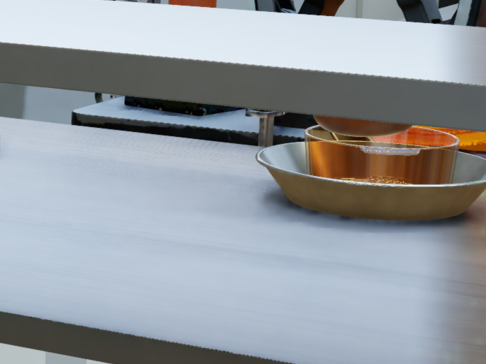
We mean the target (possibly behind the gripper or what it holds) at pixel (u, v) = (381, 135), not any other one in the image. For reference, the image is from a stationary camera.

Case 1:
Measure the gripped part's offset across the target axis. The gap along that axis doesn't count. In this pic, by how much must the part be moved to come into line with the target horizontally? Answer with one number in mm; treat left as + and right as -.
-10 mm
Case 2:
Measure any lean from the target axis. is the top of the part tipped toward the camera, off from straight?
yes
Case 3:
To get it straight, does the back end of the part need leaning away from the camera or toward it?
Away from the camera
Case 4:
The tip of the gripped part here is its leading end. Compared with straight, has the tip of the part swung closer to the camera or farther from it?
farther
